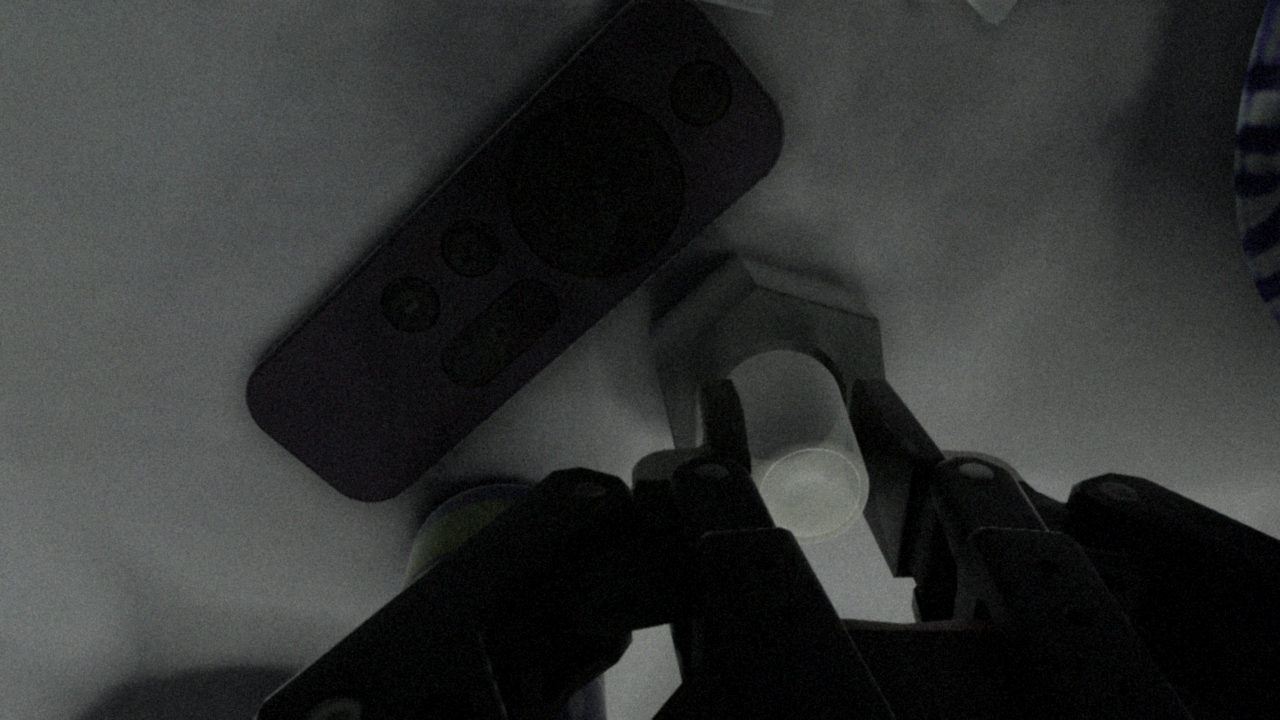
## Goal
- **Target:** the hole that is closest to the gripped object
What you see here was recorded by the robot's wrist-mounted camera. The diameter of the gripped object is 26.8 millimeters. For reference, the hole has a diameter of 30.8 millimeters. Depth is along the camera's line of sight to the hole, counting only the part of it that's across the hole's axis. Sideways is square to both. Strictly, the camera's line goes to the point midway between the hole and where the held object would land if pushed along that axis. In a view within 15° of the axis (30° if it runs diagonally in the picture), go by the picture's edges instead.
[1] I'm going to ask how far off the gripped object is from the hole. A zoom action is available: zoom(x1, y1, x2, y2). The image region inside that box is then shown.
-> zoom(650, 270, 910, 530)
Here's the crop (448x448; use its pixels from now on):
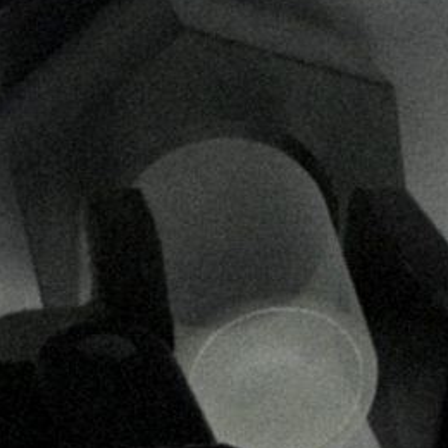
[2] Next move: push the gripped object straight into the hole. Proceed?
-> No. Swing the gripped object's back end 3° to the right, pivoting on its leading end. Move the gripped object 2.1 mm away from the viewer. Then guide it straight in.
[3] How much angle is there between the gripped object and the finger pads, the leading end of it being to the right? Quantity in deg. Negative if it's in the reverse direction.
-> 0
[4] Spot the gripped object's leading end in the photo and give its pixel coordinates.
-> [220, 235]
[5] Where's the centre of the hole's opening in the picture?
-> [220, 231]
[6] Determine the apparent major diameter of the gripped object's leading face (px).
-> 216 px
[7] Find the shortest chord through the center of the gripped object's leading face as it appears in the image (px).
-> 189 px
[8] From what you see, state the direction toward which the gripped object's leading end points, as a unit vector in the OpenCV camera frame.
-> [0.00, -0.39, 0.92]
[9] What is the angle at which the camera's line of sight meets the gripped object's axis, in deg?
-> 28°
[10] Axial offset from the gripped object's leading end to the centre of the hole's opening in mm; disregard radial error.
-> 4.7 mm
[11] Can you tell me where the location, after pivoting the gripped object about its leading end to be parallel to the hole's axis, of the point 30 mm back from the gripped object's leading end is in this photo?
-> [282, 359]
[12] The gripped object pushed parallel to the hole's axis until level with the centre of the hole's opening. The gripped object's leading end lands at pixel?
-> [212, 219]
